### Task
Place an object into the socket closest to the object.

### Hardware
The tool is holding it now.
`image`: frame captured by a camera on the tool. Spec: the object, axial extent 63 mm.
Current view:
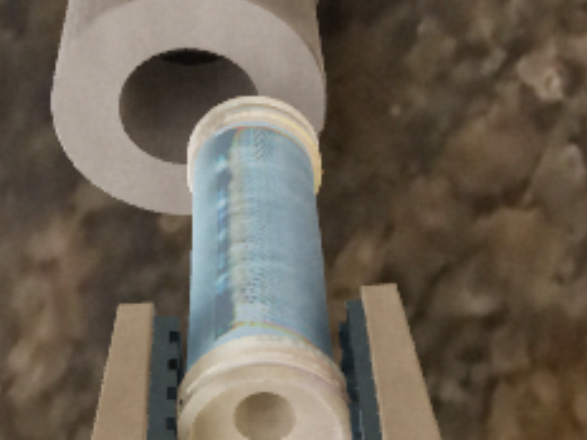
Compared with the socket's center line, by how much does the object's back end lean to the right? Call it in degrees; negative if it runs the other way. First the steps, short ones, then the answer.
Leading end at [253, 152]
50 mm back along its center line: [262, 375]
If it were straight, that would be at [266, 413]
The difference has a component of 4.0 px to the left
At about 8.35 px/mm, that's 4.0 / 8.35 = 0.5 mm
Its back end leans asin(0.5 / 50) = 1° that way, so its leading end points to the right
Answer: -1

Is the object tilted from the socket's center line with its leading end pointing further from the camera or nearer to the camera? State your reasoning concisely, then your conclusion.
If it were straight, the object would be seen about 38° from end-on
It's seen about 31° from end-on
Its back end leans 38 - 31 = 7° nearer to the camera, so its leading end points further from the camera
Answer: further
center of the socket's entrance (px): [190, 107]
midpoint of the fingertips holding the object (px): [262, 376]
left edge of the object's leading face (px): [188, 153]
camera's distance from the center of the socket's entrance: 21.7 cm
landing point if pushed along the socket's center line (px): [251, 105]
